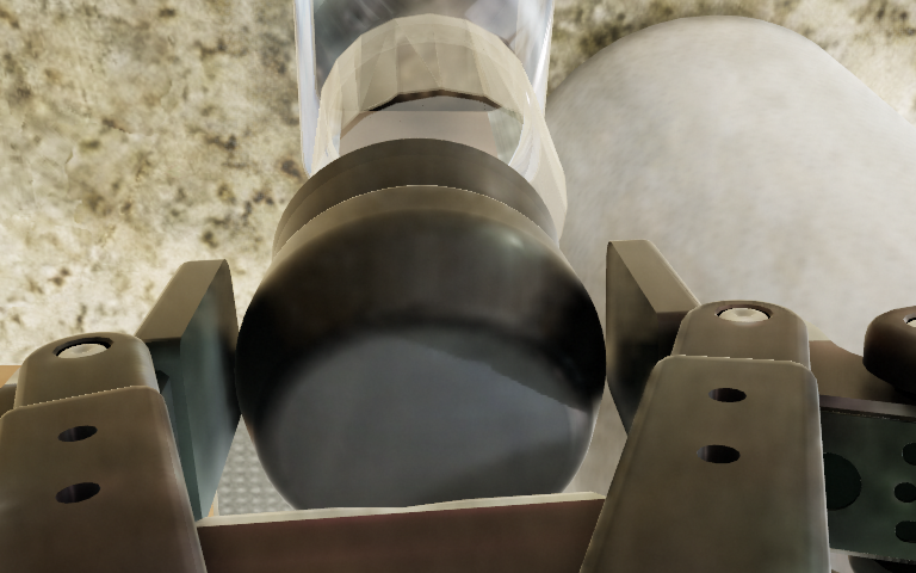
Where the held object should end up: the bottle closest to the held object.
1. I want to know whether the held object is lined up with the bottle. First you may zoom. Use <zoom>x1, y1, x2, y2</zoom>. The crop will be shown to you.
<zoom>210, 0, 730, 520</zoom>
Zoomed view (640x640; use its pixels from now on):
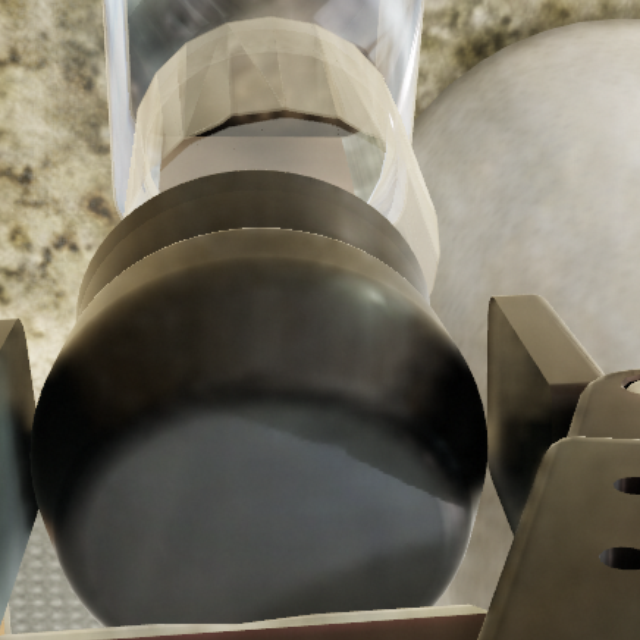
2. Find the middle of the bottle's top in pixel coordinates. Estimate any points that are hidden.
(281, 267)
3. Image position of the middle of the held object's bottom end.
(254, 328)
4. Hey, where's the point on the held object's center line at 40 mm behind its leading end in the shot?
(264, 534)
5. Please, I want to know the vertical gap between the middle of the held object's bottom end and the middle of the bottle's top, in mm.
5 mm
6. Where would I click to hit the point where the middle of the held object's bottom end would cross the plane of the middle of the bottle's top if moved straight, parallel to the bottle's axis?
(253, 307)
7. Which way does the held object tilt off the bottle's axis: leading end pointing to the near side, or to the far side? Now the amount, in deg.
Near side, 2°
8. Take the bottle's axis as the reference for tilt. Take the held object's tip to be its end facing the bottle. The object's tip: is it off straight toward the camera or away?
Toward, by 2°.
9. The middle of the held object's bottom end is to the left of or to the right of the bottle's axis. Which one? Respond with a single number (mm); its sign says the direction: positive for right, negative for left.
-4
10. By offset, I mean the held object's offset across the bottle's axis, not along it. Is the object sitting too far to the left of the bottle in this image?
Yes
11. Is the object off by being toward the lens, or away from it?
Away from the lens, 6 mm.
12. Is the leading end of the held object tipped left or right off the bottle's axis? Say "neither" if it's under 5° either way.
neither
